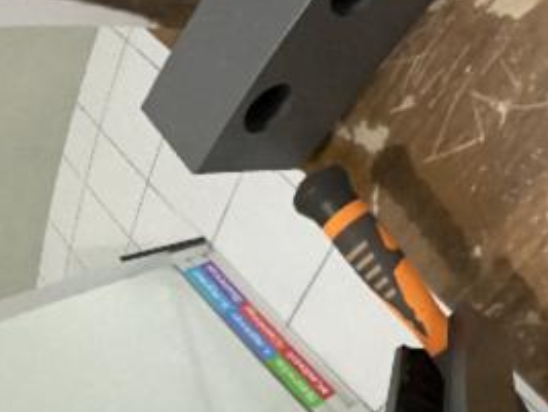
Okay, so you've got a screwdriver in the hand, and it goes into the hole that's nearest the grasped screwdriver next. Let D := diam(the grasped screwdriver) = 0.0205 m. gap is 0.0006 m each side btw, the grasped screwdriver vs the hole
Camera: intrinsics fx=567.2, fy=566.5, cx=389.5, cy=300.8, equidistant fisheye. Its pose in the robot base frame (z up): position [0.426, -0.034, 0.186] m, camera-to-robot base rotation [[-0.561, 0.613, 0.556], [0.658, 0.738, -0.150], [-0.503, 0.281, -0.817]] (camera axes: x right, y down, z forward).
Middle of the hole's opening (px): [269, 108]
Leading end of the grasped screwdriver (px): [309, 175]
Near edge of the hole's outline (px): [258, 96]
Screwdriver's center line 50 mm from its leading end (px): [410, 300]
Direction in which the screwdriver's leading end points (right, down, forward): [-0.62, -0.78, 0.01]
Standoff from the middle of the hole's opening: 30.2 mm
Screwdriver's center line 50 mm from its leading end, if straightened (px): [416, 293]
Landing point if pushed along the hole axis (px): [254, 115]
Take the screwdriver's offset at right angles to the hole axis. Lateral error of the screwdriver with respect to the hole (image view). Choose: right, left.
Left
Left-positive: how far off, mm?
5.3 mm
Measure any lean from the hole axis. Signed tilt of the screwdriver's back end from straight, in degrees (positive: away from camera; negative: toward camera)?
+8°
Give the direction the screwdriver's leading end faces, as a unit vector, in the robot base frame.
[-0.12, -0.99, 0.09]
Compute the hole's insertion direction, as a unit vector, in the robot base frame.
[0.00, -1.00, 0.00]
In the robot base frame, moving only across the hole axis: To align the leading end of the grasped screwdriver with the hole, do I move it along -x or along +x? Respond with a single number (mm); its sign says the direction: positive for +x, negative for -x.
-2.6
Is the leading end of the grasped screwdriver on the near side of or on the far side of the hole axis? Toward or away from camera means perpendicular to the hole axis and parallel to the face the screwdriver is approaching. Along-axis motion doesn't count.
Near side
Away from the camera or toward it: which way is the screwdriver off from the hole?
toward
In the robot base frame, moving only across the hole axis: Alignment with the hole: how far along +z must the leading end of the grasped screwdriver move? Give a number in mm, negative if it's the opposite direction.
-5.9
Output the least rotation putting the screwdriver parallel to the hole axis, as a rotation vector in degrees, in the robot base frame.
[5, 0, 7]
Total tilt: 9 deg
